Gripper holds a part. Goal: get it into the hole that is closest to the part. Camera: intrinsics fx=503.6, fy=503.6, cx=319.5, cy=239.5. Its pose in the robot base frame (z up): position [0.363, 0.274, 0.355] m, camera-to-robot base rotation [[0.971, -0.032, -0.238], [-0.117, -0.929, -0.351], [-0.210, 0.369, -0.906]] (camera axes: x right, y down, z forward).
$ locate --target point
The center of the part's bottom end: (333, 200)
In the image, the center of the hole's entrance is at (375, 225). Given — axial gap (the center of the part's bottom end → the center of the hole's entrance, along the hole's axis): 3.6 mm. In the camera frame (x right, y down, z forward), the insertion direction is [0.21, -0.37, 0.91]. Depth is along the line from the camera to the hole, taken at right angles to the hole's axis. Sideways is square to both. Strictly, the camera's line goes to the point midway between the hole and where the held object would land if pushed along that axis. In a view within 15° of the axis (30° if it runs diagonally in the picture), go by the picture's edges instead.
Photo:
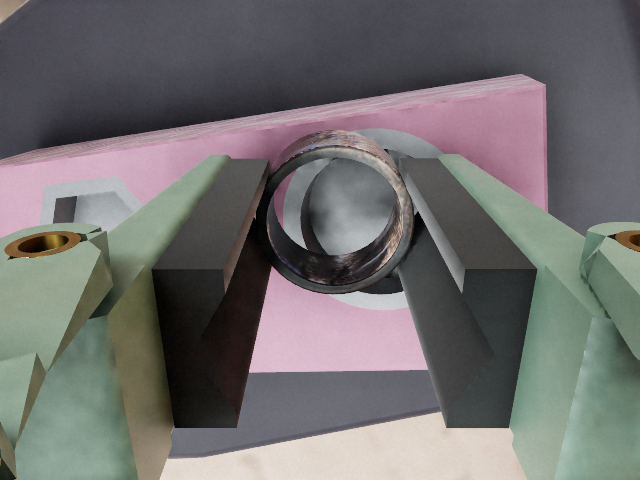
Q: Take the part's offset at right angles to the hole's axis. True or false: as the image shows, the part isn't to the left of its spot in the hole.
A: False
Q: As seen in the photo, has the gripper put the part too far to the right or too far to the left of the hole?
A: It has put it too far to the left.
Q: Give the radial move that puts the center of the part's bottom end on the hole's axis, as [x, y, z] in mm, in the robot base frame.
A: [7.8, -7.2, 0.0]
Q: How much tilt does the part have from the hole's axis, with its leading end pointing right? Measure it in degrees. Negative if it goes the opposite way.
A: -11
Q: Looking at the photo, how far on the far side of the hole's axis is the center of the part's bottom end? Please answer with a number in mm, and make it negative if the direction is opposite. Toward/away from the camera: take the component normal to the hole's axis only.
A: -2.6
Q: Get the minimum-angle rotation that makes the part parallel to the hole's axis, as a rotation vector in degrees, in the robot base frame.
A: [-2, -11, 0]
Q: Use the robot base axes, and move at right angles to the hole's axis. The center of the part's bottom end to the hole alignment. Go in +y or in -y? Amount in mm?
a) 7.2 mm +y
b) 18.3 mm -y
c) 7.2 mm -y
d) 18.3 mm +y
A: c
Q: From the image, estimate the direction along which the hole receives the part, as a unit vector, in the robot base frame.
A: [0.00, 0.00, -1.00]
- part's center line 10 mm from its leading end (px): (334, 216)
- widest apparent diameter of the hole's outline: 156 px
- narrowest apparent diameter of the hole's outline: 145 px
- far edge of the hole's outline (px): (345, 286)
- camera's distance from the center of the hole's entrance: 11.0 cm
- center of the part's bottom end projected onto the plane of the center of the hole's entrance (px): (336, 195)
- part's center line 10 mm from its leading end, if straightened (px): (324, 216)
